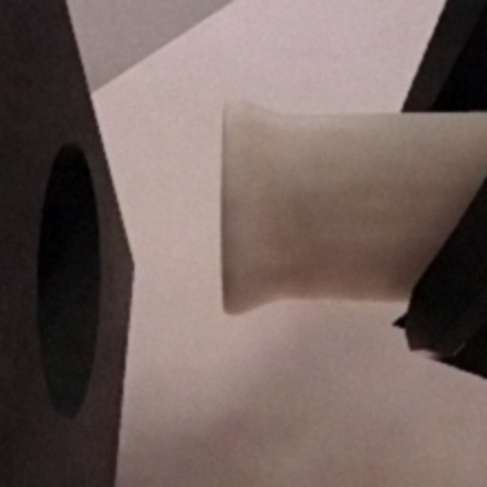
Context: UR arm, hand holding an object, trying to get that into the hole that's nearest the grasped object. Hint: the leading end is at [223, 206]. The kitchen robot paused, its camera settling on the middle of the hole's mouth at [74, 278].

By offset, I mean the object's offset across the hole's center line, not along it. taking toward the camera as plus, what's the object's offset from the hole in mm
-18.4 mm
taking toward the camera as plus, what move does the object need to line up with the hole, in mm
+18.4 mm
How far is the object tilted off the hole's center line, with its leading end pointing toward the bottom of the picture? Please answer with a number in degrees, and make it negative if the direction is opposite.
-1
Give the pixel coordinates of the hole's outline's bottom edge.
[73, 418]
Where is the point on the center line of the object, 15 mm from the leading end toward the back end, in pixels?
[341, 207]
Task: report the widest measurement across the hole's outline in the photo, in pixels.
280 px
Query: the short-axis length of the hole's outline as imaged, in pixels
63 px
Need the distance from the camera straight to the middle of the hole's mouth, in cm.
9.7 cm
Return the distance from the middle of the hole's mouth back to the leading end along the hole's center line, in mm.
16.8 mm
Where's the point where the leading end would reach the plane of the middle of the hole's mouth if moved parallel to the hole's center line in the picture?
[102, 207]
